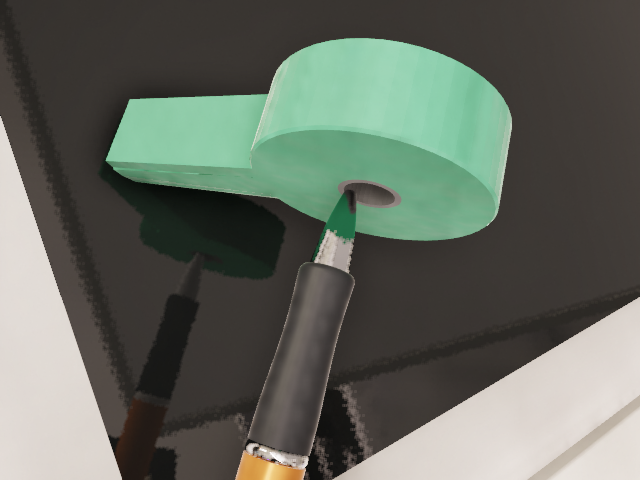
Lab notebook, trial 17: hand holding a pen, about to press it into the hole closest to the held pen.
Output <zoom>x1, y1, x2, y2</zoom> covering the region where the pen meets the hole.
<zoom>250, 120, 450, 320</zoom>
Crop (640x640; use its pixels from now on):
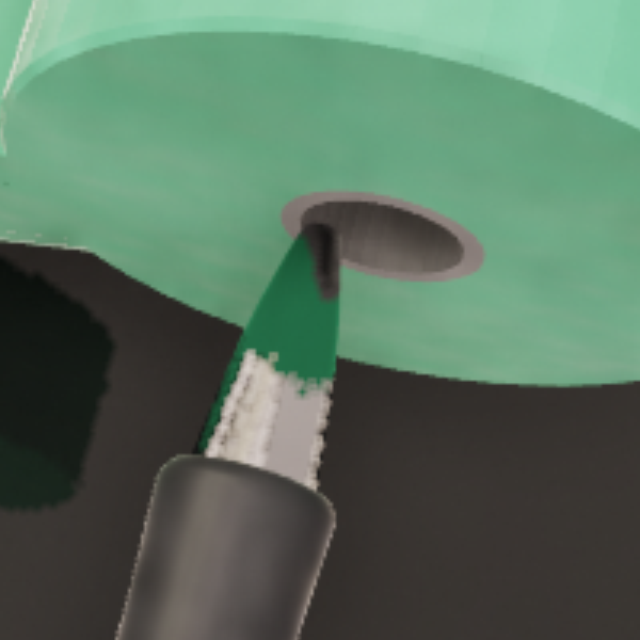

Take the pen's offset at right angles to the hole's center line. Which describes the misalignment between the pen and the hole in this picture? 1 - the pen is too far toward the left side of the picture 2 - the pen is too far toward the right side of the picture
1

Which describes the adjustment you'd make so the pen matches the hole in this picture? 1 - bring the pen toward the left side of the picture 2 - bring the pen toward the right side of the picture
2

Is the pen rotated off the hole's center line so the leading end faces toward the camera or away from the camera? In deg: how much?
Toward, 2°

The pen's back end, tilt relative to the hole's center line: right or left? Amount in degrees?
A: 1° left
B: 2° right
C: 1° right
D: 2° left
D

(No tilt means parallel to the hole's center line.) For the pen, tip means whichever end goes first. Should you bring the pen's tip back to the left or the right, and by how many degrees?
The left, 2°

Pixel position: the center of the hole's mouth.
[381, 238]

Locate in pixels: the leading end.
[322, 230]

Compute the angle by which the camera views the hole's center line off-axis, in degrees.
67°

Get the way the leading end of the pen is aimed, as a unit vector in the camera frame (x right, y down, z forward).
[0.27, -0.93, 0.26]

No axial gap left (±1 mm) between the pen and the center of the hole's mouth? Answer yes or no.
Yes

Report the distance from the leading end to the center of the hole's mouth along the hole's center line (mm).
0.3 mm

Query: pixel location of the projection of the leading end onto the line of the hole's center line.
[380, 242]

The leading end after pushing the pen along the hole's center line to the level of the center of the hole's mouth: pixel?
[323, 225]

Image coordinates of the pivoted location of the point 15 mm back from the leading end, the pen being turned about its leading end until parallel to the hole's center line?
[270, 440]
